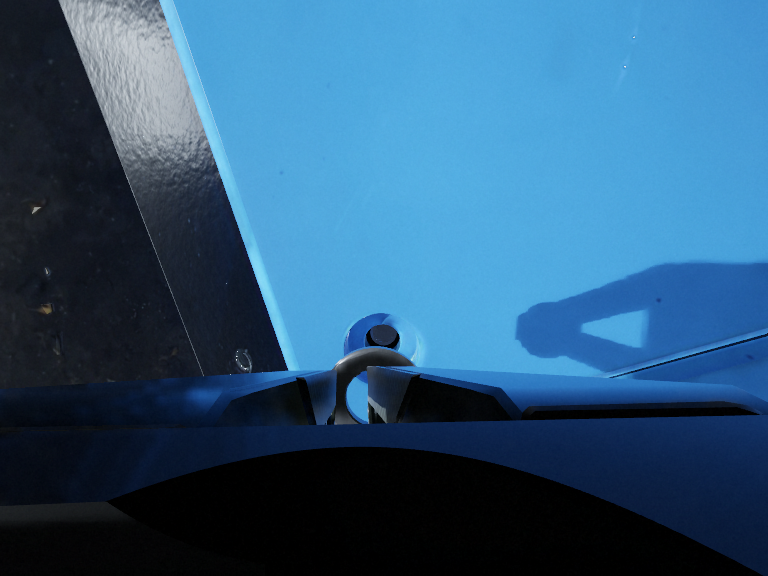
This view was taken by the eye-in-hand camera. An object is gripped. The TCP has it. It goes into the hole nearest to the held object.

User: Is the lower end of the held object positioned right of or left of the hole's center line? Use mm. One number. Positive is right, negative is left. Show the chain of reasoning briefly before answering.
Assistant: Leading end at (375, 395), hole at (381, 350)
Gap along the axis ≈ 77.1 mm
Pushed straight in, it lands at (381, 329)
Its miss has a component of 1.9 px left
Scale that way ≈ 1.9 px/mm
Offset = 1.9 / 1.9 = 1.0 mm
Answer: -1.0
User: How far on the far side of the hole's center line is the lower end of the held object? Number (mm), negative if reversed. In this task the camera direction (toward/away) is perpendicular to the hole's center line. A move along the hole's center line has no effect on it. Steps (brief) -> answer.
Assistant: Leading end at (375, 395), hole at (381, 350)
Gap along the axis ≈ 77.1 mm
Pushed straight in, it lands at (381, 329)
Its miss has a component of 21.4 px closer to the camera
Scale that way ≈ 1.84 px/mm
Offset = 21.4 / 1.84 = 11.6 mm
Answer: -11.6
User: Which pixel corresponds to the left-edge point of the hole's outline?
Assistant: (344, 347)
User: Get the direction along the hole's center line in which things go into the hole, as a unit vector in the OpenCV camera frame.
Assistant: [0.02, -0.13, 0.99]
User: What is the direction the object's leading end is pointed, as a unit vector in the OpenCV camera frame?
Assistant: [0.03, -0.13, 0.99]
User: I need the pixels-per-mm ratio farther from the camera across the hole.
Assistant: 1.8
